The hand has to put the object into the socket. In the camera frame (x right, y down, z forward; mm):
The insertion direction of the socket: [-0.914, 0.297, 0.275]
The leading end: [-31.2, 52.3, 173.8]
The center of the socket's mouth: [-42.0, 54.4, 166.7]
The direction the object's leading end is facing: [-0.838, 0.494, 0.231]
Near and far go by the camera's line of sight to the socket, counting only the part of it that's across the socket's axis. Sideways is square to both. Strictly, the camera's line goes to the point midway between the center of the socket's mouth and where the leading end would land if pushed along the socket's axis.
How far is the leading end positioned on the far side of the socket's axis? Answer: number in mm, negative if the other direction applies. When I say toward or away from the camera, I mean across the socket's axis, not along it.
9.9
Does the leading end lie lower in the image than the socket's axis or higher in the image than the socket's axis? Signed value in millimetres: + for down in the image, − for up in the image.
-1.2
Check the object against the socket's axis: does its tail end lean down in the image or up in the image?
Up
